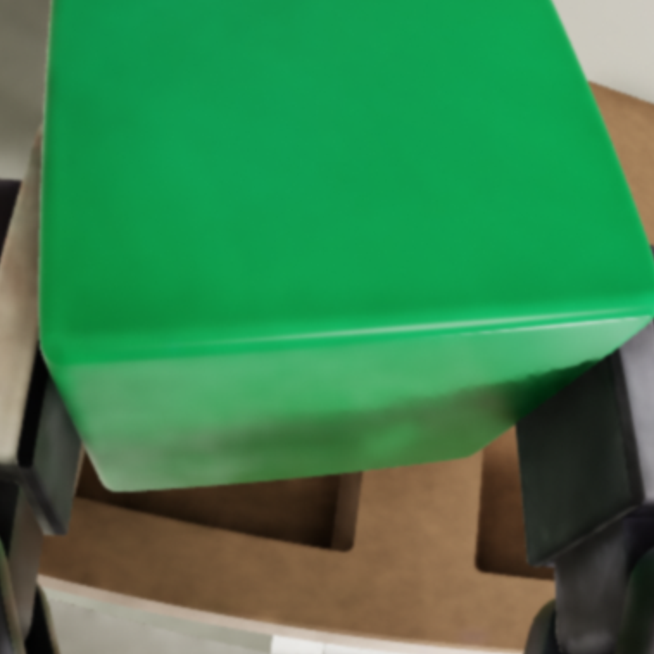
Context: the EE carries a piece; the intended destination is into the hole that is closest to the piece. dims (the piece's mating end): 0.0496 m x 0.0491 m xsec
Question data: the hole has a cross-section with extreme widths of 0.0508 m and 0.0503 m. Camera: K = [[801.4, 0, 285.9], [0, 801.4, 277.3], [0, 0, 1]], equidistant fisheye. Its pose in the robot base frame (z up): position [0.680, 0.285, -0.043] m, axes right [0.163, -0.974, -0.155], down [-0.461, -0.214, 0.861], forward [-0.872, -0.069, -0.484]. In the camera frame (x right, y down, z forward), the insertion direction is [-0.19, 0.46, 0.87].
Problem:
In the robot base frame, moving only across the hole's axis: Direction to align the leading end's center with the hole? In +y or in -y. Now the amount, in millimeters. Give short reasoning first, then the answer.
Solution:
Move right ≈ -0.6 mm, along [-0.02, -0.99, 0.17]
Move away from the camera ≈ 0.1 mm, along [0.00, -0.17, -0.99]
y: -0.6 × -0.99 + 0.1 × -0.17 = 0.6 mm
Answer: 0.6 mm +y

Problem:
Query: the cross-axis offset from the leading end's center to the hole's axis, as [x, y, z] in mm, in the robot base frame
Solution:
[0.0, 0.6, -0.2]

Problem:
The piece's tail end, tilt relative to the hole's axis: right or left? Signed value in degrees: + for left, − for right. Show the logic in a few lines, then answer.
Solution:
Leading end at [272, 303]
30 mm back along its center line: [302, 185]
If it were straight, that would be at [320, 180]
The difference has a component of 15.6 px left
At about 9.54 px/mm, that's 15.6 / 9.54 = 1.6 mm
Its tail end leans asin(1.6 / 30) = 3° that way, so its leading end points right
Answer: 3

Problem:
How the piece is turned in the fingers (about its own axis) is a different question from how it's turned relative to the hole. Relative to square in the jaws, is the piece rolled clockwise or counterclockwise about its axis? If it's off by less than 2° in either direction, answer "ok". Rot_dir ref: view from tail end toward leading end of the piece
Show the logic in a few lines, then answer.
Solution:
Across its leading end, its midline runs from [93, 314] to [440, 291]
Square in the fingers, that would run from [95, 286] to [443, 319]
So it's rolled about 10° counterclockwise
Answer: Counterclockwise

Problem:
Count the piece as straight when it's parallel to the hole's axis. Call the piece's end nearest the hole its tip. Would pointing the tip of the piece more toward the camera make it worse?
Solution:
No

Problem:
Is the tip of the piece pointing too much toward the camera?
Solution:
No

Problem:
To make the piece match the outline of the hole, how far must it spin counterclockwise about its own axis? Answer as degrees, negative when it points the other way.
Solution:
-16

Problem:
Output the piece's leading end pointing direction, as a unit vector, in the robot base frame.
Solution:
[-1.00, -0.04, -0.04]

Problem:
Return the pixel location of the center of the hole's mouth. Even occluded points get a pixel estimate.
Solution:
[234, 388]

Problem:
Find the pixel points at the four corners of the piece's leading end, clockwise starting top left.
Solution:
[91, 162], [407, 149], [474, 458], [102, 496]

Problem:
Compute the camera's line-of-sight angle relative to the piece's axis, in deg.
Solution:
25

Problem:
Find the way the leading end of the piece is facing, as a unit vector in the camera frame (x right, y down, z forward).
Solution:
[-0.12, 0.44, 0.89]

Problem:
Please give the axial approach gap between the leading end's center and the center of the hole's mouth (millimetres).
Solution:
36.1

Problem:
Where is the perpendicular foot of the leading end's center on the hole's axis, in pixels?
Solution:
[268, 301]

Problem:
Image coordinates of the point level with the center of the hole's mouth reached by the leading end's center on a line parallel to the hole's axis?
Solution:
[237, 390]
